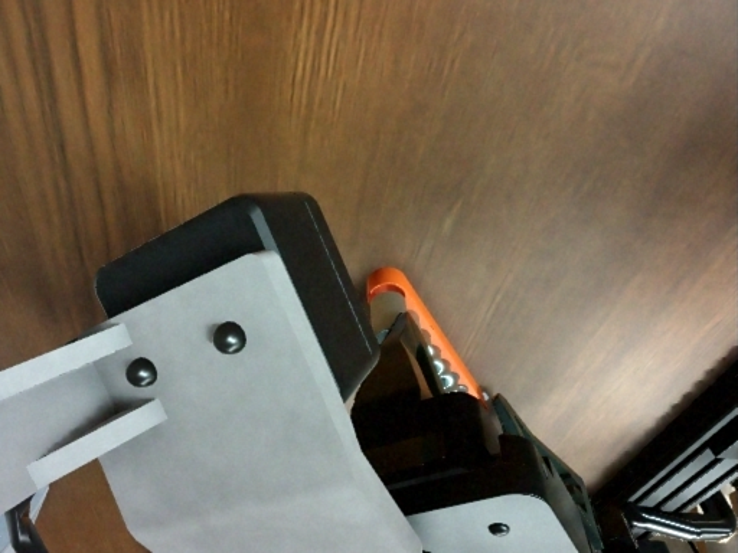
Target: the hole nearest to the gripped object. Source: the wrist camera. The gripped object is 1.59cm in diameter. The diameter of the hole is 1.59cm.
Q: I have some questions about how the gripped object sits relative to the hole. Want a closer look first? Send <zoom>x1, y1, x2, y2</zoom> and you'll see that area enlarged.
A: <zoom>300, 240, 450, 390</zoom>
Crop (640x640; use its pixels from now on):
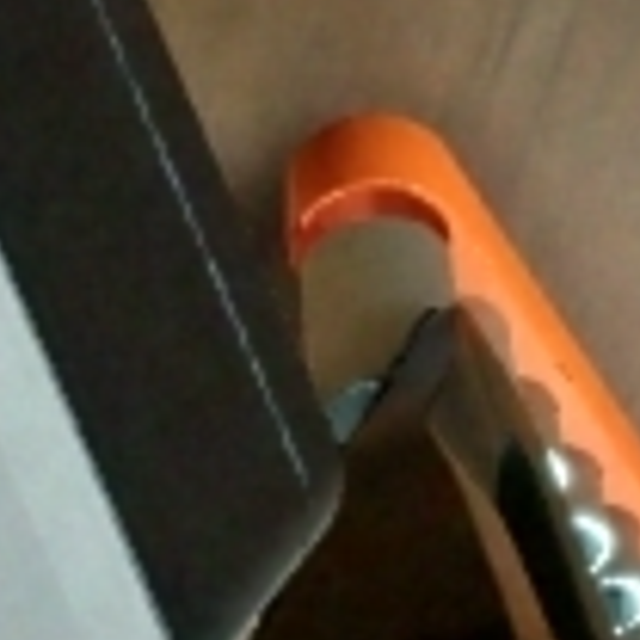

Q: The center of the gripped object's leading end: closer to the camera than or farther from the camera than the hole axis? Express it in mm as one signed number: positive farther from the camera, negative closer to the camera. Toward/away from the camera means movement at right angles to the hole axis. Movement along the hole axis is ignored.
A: 0

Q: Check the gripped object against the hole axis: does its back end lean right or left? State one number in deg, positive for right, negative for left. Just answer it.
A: 0

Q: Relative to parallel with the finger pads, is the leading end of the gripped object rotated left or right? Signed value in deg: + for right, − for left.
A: -1

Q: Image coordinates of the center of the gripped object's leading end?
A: (376, 263)

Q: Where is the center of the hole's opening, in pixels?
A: (374, 245)

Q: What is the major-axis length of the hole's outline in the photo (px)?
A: 153

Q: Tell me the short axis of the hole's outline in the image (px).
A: 111

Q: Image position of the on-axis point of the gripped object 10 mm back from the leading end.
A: (383, 338)

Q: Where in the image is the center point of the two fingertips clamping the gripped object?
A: (397, 386)

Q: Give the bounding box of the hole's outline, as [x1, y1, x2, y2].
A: [298, 188, 450, 300]

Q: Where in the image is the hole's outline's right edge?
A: (450, 238)

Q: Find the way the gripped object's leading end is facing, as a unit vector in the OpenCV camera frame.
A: [-0.05, -0.72, 0.70]

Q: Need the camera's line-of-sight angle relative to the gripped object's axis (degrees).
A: 49

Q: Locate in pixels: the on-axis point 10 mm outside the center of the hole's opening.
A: (380, 312)

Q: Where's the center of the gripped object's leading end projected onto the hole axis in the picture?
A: (375, 263)

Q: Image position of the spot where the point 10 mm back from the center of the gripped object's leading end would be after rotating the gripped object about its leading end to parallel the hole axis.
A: (382, 331)

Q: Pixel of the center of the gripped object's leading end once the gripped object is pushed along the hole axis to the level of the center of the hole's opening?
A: (374, 245)

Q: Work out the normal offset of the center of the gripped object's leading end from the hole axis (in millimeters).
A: 0
